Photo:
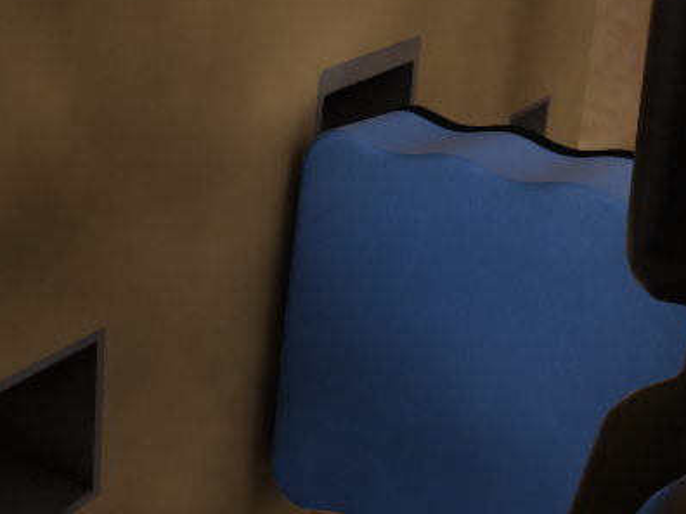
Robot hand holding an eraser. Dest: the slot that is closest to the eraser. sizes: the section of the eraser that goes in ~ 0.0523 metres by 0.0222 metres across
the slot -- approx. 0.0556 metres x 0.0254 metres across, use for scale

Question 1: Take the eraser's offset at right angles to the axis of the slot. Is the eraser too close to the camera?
Yes.
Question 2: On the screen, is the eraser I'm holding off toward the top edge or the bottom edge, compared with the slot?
bottom
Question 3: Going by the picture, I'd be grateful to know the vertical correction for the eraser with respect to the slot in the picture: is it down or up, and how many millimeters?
Up, 5.8 mm
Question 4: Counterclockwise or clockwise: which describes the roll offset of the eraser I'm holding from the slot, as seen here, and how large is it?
Clockwise, 5°.
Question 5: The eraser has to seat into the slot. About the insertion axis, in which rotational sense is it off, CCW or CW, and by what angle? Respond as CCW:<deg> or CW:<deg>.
CW:5
